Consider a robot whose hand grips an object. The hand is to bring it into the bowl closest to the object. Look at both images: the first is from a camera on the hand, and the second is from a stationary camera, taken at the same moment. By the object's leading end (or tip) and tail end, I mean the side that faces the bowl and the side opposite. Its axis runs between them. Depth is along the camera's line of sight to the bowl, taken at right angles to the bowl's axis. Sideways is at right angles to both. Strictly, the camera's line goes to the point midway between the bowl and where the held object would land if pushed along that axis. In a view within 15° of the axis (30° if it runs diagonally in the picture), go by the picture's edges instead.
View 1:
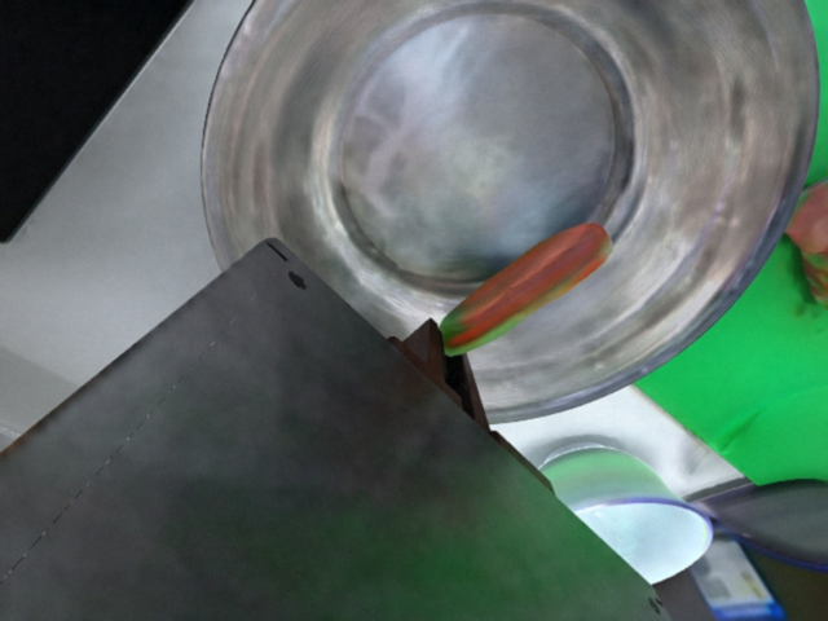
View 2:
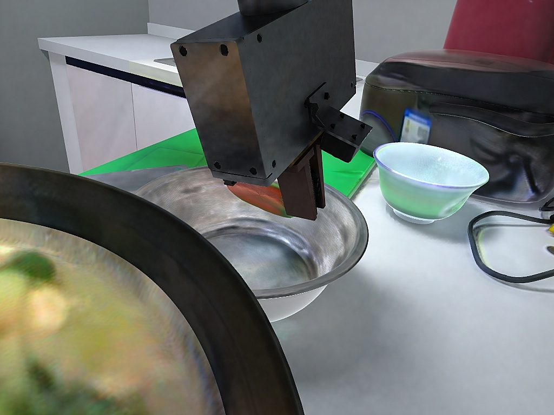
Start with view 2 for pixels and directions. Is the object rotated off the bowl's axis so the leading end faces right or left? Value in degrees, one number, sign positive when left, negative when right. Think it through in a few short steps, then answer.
Leading end at (259, 207)
20 mm back along its center line: (263, 188)
If it were straight, that would be at (261, 188)
The difference has a component of 2.5 px right
At about 1.14 px/mm, that's 2.5 / 1.14 = 2.2 mm
Its tail end leans asin(2.2 / 20) = 6° that way, so its leading end points left
=> 6
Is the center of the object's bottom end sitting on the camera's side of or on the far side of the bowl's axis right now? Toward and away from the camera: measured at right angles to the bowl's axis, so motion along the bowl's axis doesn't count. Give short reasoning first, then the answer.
View 2: leading end at (259, 207), bowl at (245, 213)
View 1: leading end at (504, 271), bowl at (502, 235)
Let g be the gap along the axis, d the offset away from view 2's camera, and s the offset to the right in view 2
s ≈ 12.6 mm
In view 2 it looks 5.9 mm out along the axis: 0.86 g + 0.5 d - 0.01 s = 5.9
In view 1 it looks -4.2 mm across the axis (right is positive): 0.77 d - 0.64 s = -4.2
Solving: g = 4.1 mm, d = 5.0 mm
=> far side
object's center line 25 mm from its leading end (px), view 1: (514, 316)
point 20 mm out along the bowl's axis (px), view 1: (513, 263)
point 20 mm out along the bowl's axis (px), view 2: (246, 193)
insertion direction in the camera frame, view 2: [-0.09, 0.87, 0.48]
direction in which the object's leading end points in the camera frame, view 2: [-0.20, 0.85, 0.49]
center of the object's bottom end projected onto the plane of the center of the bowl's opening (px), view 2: (259, 211)
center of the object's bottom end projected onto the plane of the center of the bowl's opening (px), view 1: (502, 265)
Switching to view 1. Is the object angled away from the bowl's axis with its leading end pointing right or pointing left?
right
